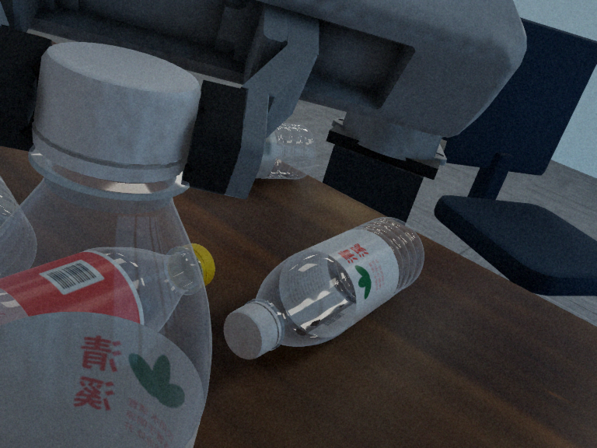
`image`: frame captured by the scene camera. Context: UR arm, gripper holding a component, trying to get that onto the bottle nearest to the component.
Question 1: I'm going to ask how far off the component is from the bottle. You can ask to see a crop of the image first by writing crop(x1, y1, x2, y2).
crop(0, 10, 280, 290)
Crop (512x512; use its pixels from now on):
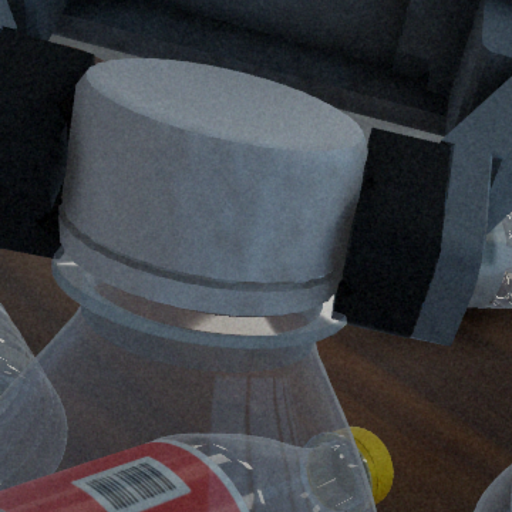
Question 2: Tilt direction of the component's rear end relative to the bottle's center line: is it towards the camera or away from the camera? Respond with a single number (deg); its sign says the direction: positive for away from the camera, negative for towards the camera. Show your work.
If it were straight, the component would be seen about 69° from end-on
It's seen about 68° from end-on
Its rear end leans 69 - 68 = 1° towards the camera, so its leading end points away from the camera
Answer: -1
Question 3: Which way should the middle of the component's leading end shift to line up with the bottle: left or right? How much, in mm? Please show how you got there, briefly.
Leading end at (206, 255), bottle at (210, 268)
Gap along the axis ≈ 1.3 mm
Pushed straight on, it lands at (204, 266)
Its miss has a component of 6.7 px left
Scale that way ≈ 9.13 px/mm
Offset = 6.7 / 9.13 = 0.7 mm
Answer: right, 0.7 mm
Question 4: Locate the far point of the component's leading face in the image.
(213, 210)
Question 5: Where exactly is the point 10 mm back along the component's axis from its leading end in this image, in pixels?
(219, 173)
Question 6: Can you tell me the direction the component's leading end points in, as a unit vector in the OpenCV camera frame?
[-0.28, 0.87, 0.42]
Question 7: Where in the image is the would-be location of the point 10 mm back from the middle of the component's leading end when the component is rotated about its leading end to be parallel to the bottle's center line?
(218, 172)
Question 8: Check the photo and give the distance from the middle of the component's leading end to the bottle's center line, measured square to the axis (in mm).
0.8 mm
